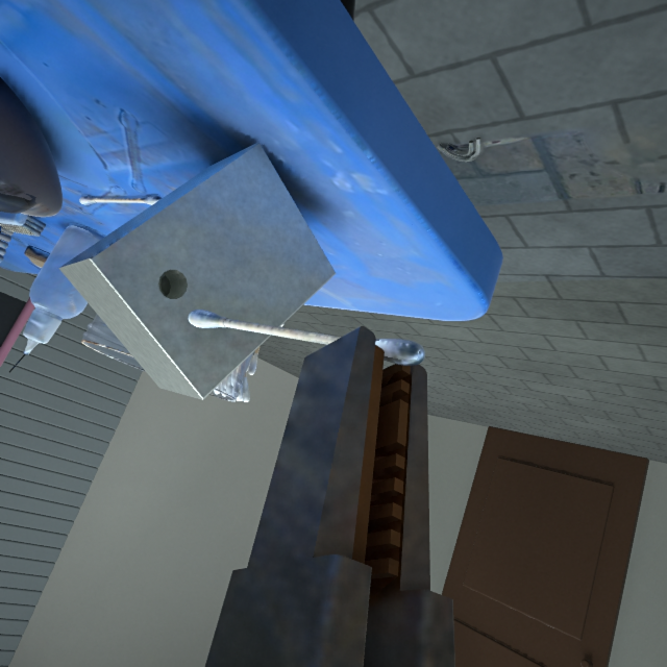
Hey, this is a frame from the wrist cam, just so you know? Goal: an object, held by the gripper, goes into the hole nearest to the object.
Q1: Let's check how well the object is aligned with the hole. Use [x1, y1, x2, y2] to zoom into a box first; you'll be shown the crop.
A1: [110, 250, 290, 430]
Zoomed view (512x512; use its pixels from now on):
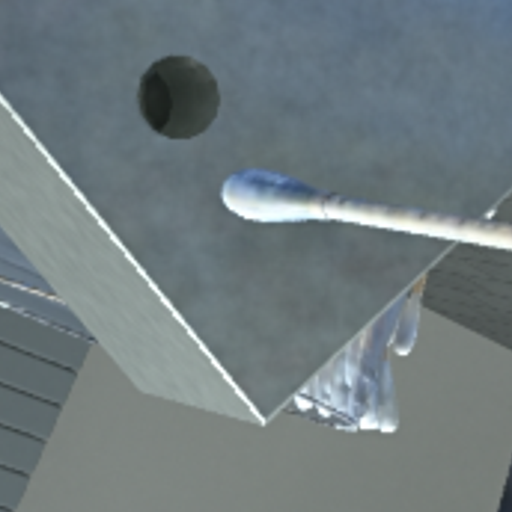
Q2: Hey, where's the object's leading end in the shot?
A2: (233, 190)
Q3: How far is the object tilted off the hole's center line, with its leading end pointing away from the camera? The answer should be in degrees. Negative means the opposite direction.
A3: -9
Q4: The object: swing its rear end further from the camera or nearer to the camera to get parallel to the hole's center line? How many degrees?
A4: nearer, 9°
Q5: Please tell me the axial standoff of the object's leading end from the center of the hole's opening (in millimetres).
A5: 25.0 mm
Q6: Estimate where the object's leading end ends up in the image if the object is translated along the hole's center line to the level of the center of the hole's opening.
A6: (132, 189)
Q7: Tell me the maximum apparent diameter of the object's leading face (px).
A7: 43 px
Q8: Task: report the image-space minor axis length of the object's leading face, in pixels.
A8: 36 px
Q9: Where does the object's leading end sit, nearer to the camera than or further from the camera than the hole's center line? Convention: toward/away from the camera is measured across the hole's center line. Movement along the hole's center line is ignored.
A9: nearer
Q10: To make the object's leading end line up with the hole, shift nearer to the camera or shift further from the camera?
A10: further
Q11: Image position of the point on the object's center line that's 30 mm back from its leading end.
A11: (450, 226)
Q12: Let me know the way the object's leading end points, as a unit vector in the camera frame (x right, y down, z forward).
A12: [-0.74, -0.12, 0.66]
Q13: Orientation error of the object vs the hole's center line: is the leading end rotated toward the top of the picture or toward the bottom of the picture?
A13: up
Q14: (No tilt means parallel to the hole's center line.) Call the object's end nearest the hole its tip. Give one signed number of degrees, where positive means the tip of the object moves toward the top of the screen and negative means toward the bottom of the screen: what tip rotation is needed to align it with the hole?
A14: -6
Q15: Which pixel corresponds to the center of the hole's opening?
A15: (179, 97)
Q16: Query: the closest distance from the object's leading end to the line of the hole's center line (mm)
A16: 11.1 mm
